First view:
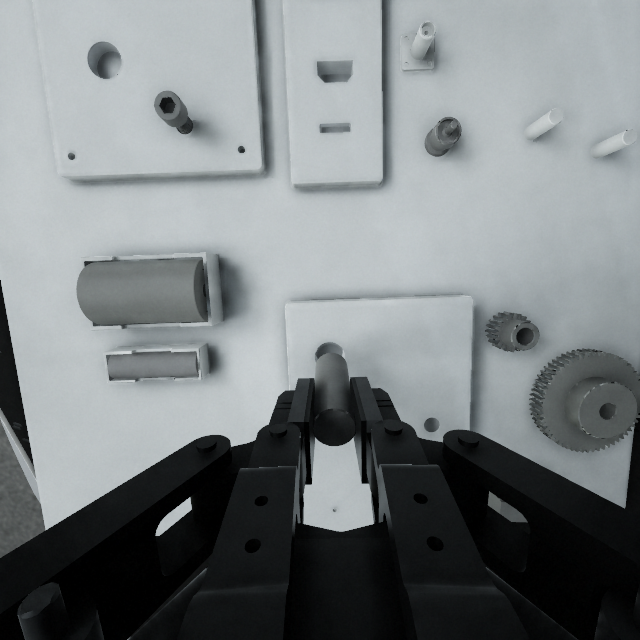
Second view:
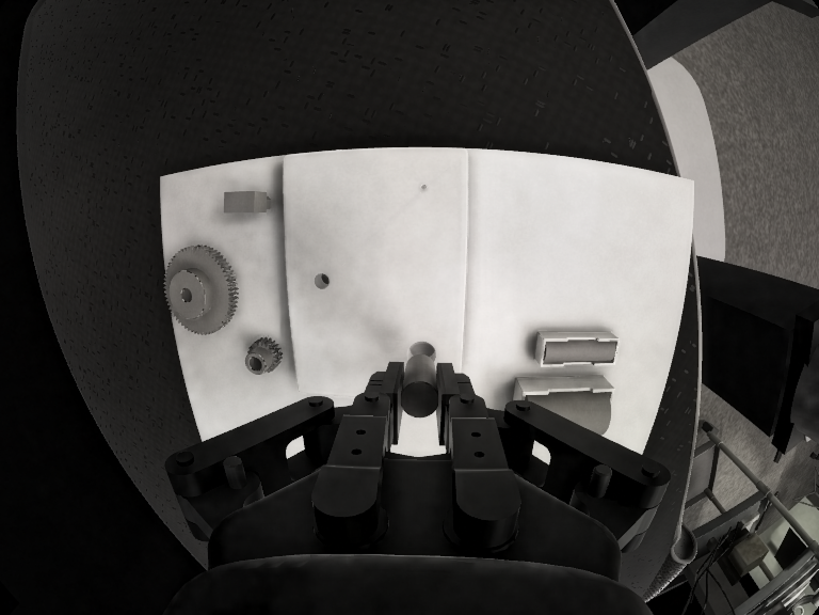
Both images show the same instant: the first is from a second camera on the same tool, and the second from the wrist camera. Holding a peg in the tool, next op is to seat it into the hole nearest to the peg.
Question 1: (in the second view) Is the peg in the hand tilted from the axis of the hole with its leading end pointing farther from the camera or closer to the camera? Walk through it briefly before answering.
If it were straight, the peg would be seen about 25° from end-on
It's seen about 15° from end-on
Its tail end leans 25 - 15 = 10° closer to the camera, so its leading end points farther from the camera
Answer: farther

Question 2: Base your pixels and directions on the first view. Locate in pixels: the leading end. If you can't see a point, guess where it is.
(331, 366)

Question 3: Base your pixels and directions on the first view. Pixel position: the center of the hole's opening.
(329, 356)

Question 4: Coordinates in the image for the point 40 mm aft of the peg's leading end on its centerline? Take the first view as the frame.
(333, 413)

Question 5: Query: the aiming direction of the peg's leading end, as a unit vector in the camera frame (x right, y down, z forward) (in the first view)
[0.01, -0.31, 0.95]

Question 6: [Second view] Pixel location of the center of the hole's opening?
(421, 354)

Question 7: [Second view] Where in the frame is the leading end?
(420, 368)

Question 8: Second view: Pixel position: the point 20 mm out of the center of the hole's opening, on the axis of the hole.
(420, 369)

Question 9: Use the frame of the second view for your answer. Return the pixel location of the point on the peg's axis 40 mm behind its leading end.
(419, 392)

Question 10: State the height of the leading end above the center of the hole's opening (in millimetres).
19.3 mm

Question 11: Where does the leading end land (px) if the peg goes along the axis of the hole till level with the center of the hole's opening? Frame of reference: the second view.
(421, 354)

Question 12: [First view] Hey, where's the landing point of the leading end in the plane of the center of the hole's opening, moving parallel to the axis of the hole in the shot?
(329, 357)
